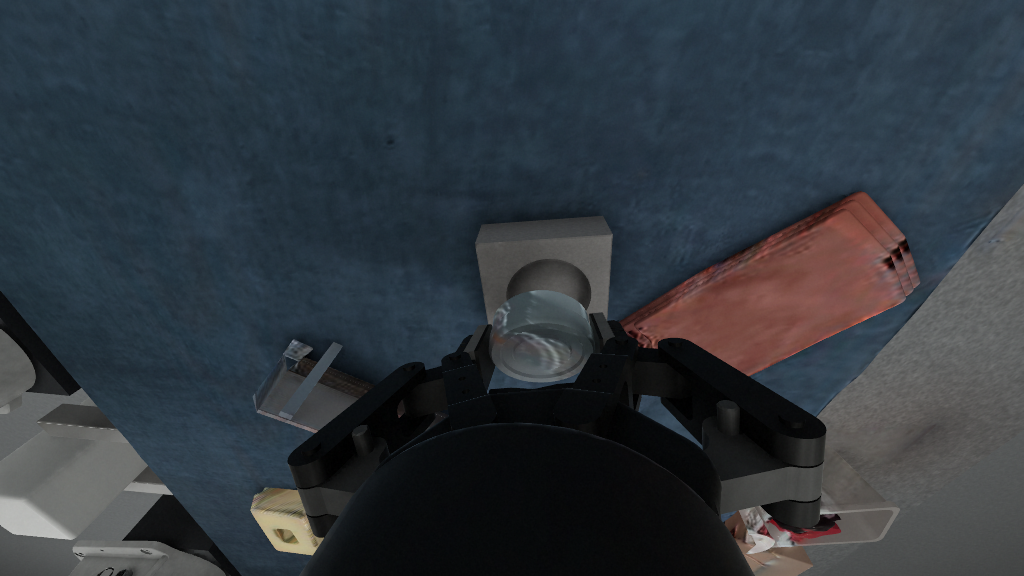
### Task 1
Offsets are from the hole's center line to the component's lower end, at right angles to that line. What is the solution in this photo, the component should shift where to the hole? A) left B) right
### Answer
B
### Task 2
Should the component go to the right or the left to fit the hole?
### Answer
It should go to the right.
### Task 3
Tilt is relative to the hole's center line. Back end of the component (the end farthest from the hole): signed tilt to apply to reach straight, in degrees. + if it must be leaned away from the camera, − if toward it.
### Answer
-12°
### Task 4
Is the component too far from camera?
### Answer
No
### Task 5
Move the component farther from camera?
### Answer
Yes
